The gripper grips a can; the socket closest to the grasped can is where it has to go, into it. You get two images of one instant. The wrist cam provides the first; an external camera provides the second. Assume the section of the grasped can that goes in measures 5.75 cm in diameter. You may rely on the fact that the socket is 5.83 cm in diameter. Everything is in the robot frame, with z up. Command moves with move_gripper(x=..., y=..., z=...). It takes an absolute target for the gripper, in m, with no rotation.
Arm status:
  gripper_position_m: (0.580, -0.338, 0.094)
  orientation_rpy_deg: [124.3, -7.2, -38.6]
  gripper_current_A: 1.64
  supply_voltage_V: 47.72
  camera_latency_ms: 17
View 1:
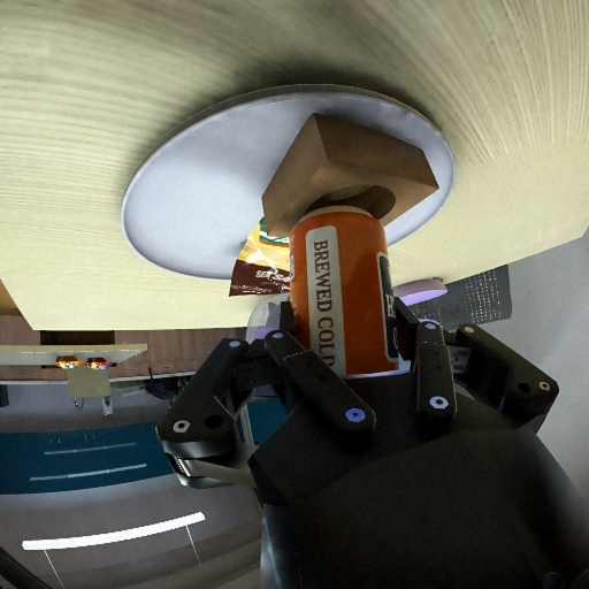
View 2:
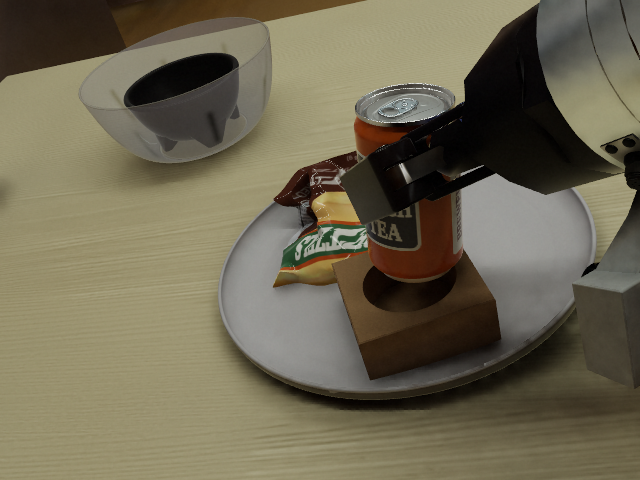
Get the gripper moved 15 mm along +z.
move_gripper(x=0.580, y=-0.338, z=0.109)
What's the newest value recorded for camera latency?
17 ms
